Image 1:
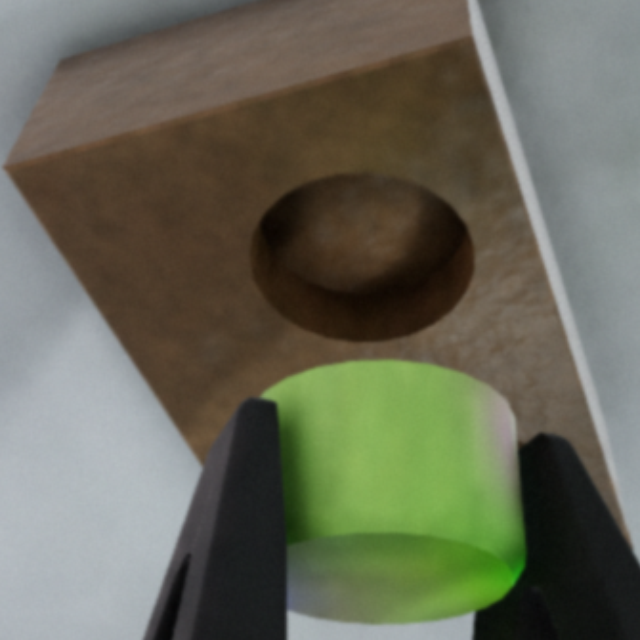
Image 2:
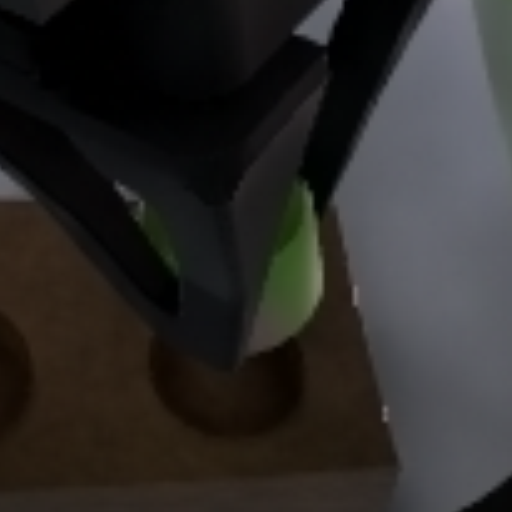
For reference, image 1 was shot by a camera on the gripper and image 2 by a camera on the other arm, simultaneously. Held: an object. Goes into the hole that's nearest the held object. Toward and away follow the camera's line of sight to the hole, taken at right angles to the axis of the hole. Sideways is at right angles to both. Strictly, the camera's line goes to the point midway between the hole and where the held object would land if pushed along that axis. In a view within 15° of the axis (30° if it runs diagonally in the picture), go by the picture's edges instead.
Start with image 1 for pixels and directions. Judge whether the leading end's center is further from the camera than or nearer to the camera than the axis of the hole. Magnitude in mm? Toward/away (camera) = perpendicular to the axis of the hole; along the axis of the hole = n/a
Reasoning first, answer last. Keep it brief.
Image 1: leading end at [381, 427], hole at [362, 262]
Image 2: leading end at [235, 281], hole at [226, 365]
Let g be the gap along the axis, d the offset away from image 1's camera, and s the offset to the right in image 1
s ≈ 2.8 mm
In image 1 it looks 18.6 mm out along the axis: 0.67 g + 0.75 d - 0.01 s = 18.6
In image 2 it looks -0.2 mm across the axis (right is positive): -0.99 d - 0.1 s = -0.2
Solving: g = 27.9 mm, d = -0.1 mm
Answer: Nearer, 0.1 mm
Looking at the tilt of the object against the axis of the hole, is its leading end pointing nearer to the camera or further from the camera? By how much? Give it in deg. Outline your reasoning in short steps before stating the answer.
Leading end at [381, 427]
10 mm back along its center line: [381, 515]
If it were straight, that would be at [380, 504]
The difference has a component of 12.8 px further from the camera
At about 5.75 px/mm, that's 12.8 / 5.75 = 2.2 mm
Its rear end leans asin(2.2 / 10) = 13° that way, so its leading end points nearer to the camera
Answer: Nearer, 13°
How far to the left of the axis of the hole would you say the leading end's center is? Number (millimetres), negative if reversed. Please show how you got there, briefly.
Leading end at [381, 427], hole at [362, 262]
Gap along the axis ≈ 28.1 mm
Pushed straight in, it lands at [382, 262]
Its miss has a component of 20.3 px to the right
Scale that way ≈ 7.27 px/mm
Offset = 20.3 / 7.27 = 2.8 mm
Answer: -2.8
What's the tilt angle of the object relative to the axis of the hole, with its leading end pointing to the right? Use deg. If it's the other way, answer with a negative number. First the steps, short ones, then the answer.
Leading end at [381, 427]
10 mm back along its center line: [381, 515]
If it were straight, that would be at [380, 504]
The difference has a component of 1.1 px to the right
At about 9.38 px/mm, that's 1.1 / 9.38 = 0.1 mm
Its rear end leans asin(0.1 / 10) = 1° that way, so its leading end points to the left
Answer: -1
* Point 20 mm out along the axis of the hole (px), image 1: [358, 373]
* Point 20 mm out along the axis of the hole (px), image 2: [234, 298]
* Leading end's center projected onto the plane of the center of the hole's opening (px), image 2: [224, 377]
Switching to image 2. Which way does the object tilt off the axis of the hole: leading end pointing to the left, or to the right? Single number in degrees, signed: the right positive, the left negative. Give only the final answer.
13
